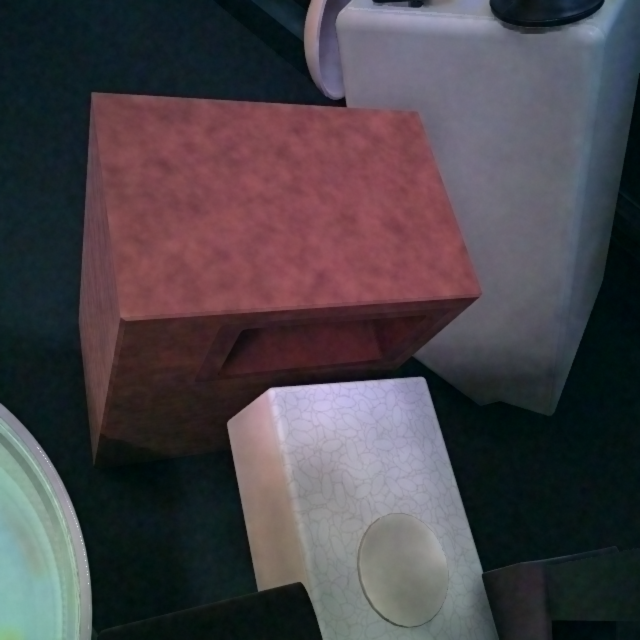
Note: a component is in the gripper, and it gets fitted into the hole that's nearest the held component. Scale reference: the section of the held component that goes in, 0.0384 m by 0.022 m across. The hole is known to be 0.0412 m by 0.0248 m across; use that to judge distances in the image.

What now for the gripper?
Twist the component 10° counterclockwise, as seen from its back end. Move the component 1.4 mm right and 1.9 mm to the near side. Then guide it straight in.

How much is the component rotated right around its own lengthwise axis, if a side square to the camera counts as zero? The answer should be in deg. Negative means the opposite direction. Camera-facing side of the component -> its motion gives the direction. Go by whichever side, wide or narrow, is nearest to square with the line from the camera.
33
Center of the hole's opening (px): (320, 346)
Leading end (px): (326, 397)
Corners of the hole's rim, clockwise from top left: (242, 329), (428, 314), (381, 358), (216, 376)
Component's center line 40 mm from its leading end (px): (374, 595)
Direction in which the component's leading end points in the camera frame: [-0.23, -0.91, 0.34]
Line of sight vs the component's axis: 77°
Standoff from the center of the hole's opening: 11.0 mm
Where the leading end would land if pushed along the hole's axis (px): (315, 350)
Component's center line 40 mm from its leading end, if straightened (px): (374, 595)
